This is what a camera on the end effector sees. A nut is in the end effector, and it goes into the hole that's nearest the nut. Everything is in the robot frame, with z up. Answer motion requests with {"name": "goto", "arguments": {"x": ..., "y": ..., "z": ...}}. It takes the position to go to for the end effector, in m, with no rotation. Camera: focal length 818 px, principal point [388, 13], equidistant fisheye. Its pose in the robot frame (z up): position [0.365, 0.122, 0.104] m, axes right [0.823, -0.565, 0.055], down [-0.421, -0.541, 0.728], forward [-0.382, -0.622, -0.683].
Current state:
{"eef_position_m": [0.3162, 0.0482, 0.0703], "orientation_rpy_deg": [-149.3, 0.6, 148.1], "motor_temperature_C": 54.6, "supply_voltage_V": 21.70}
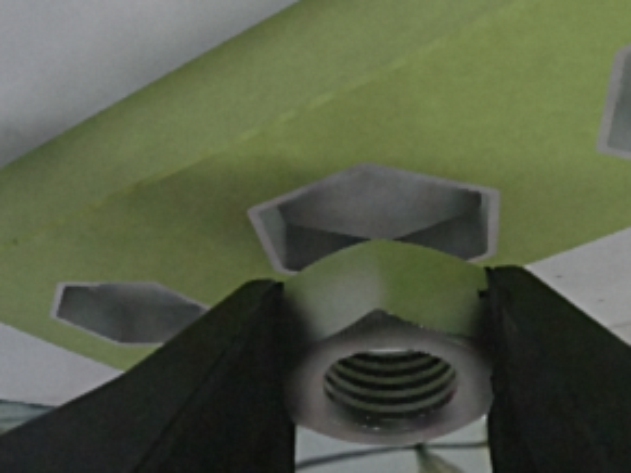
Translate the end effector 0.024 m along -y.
{"name": "goto", "arguments": {"x": 0.3162, "y": 0.0242, "z": 0.0703}}
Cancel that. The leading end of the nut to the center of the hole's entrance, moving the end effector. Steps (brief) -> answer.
Now at [0.3162, 0.0482, 0.0703]
Move by [-0.0020, -0.0024, -0.0114]
x: 0.3162 - 0.0020 = 0.3142
y: 0.0482 - 0.0024 = 0.0458
z: 0.0703 - 0.0114 = 0.0589
=> {"name": "goto", "arguments": {"x": 0.3142, "y": 0.0458, "z": 0.0589}}
